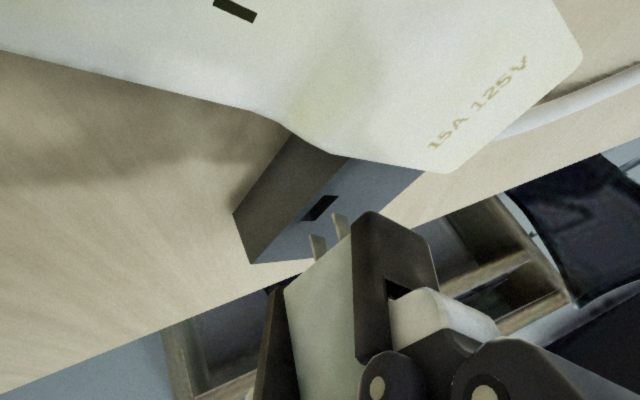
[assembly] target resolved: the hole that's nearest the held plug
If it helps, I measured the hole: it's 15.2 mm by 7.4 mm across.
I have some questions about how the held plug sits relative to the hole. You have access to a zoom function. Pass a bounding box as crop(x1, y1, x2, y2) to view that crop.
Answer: crop(230, 130, 430, 330)
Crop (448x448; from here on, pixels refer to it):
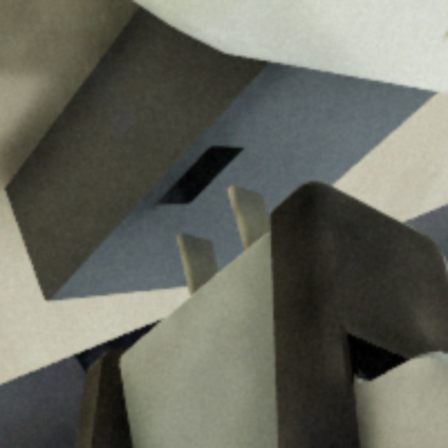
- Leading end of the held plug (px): (218, 214)
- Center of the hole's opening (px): (199, 176)
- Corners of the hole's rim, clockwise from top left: (211, 145), (244, 147), (188, 204), (155, 204)
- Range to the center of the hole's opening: 12.2 cm
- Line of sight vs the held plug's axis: 56°
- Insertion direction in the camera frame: [-0.40, -0.79, 0.45]
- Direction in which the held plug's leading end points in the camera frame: [-0.20, -0.76, 0.61]
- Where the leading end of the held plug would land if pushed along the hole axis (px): (198, 174)
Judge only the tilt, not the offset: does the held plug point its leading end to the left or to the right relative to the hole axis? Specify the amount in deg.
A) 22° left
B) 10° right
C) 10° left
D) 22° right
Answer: B
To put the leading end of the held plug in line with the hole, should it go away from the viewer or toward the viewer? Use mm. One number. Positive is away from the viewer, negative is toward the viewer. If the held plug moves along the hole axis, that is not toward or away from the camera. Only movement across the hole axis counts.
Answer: 1
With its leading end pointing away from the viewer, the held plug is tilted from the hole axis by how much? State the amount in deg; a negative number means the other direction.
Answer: 11
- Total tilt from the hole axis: 15°
